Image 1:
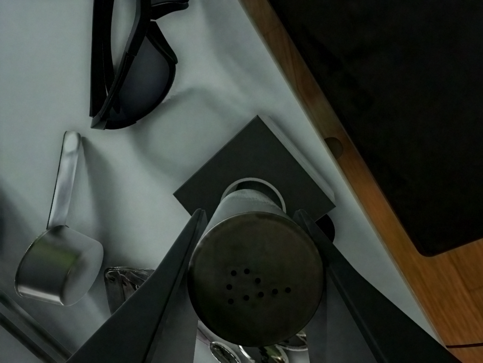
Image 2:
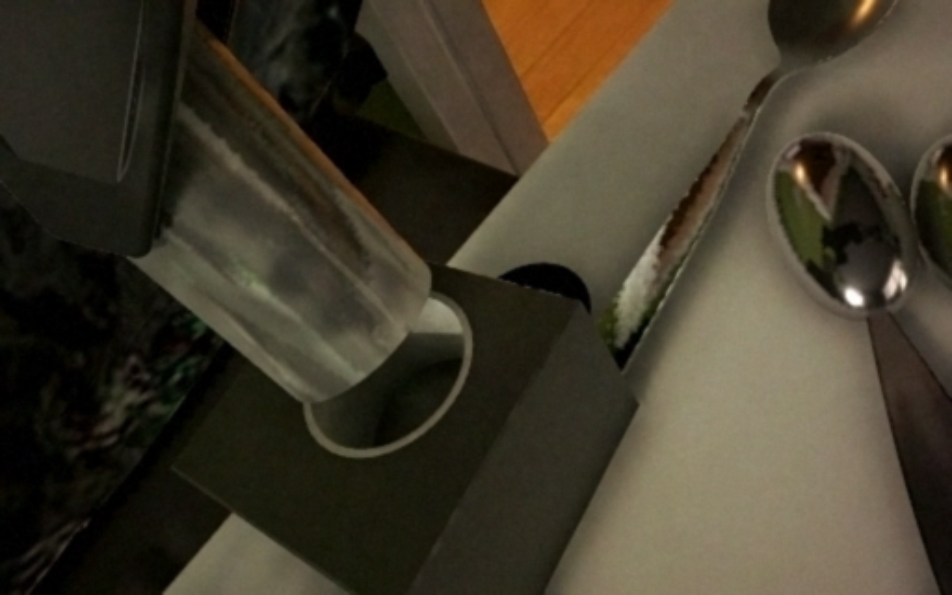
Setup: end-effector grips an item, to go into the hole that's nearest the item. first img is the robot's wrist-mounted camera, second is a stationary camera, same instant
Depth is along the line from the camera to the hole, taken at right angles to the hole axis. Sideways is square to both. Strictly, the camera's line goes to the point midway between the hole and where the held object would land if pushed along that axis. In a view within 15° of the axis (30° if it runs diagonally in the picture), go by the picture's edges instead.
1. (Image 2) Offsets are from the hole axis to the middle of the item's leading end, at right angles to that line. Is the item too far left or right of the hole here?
right

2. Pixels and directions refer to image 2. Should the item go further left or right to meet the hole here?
left

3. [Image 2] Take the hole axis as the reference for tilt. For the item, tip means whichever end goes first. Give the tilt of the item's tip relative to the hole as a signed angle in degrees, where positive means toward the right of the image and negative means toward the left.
+2°

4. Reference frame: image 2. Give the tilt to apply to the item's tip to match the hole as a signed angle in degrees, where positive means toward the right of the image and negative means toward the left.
-2°

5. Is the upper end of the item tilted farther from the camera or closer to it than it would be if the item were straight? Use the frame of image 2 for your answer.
farther

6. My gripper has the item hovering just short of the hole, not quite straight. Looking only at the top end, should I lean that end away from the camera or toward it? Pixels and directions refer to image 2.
Toward the camera.

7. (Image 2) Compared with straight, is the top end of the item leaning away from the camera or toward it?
Away
